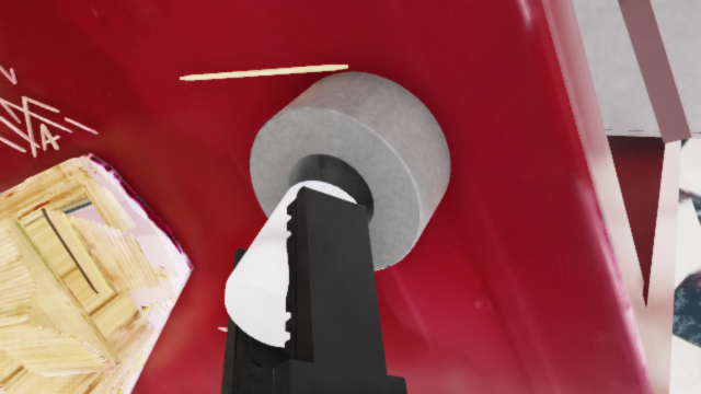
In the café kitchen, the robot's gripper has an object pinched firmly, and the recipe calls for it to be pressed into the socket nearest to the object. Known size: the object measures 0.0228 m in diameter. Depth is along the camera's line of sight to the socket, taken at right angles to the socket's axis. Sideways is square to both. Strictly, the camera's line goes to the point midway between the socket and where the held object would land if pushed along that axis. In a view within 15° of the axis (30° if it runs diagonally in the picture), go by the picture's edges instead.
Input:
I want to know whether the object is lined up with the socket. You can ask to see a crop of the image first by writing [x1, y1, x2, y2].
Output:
[170, 110, 450, 390]
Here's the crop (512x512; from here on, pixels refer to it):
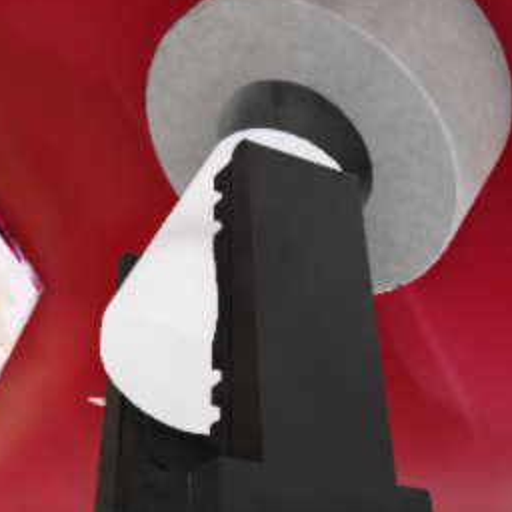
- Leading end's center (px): (282, 197)
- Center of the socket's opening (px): (292, 158)
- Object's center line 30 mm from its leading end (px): (182, 364)
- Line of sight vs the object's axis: 47 degrees
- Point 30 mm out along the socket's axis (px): (184, 284)
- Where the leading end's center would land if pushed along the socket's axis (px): (323, 147)
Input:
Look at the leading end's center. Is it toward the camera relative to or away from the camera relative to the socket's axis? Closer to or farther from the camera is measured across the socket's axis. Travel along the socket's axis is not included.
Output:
Toward
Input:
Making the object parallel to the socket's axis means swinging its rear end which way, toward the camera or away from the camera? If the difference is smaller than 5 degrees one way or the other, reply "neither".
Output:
neither
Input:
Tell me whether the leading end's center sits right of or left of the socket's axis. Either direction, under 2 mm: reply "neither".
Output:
Right
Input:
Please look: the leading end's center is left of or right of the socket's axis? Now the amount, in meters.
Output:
Right, 0.002 m
